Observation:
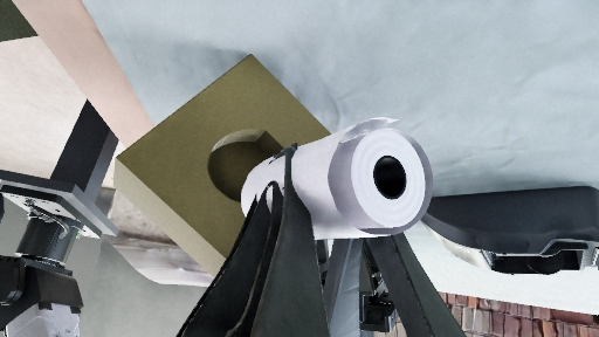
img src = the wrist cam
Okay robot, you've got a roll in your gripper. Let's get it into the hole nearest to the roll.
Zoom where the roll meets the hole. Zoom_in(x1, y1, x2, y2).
zoom_in(120, 7, 450, 337)
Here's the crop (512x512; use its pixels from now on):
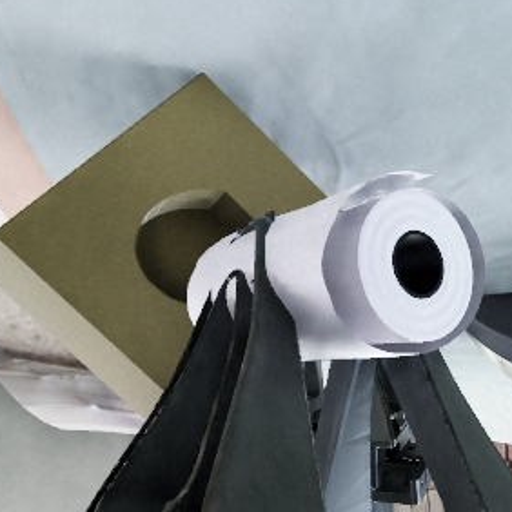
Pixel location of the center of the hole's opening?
(205, 248)
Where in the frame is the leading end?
(256, 296)
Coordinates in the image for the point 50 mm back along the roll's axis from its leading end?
(385, 268)
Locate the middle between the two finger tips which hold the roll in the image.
(315, 254)
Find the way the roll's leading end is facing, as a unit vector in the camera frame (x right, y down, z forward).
[-0.50, 0.17, 0.85]
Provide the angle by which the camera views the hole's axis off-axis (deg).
28 deg
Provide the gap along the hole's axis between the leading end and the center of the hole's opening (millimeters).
19.7 mm
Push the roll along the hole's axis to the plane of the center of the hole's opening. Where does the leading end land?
(228, 314)
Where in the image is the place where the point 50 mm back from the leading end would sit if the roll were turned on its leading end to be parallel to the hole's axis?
(368, 225)
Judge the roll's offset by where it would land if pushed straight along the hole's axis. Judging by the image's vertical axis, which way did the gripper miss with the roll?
Down
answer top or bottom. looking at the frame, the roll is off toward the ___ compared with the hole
bottom
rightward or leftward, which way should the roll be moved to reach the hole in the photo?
leftward
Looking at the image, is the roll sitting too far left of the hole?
No
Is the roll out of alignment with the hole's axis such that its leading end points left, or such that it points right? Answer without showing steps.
Left
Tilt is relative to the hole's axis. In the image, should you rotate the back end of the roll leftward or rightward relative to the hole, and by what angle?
Leftward, 4°
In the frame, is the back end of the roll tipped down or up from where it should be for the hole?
down
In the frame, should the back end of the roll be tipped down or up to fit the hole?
up
